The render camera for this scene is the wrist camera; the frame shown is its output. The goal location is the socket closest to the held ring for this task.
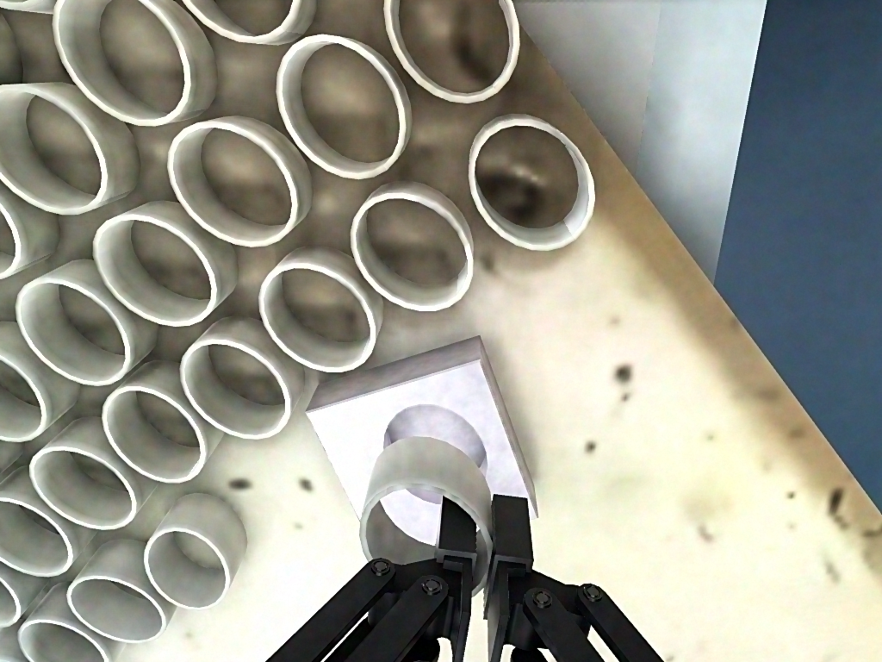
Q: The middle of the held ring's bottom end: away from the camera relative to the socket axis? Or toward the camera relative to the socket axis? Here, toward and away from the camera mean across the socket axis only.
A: Toward
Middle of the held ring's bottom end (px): x=431, y=495
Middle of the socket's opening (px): x=435, y=456
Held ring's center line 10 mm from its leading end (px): x=429, y=523
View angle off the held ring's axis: 38°
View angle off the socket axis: 34°
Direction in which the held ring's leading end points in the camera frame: [0.04, -0.39, 0.92]
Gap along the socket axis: 32.0 mm
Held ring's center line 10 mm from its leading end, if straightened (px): x=429, y=522
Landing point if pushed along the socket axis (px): x=438, y=425
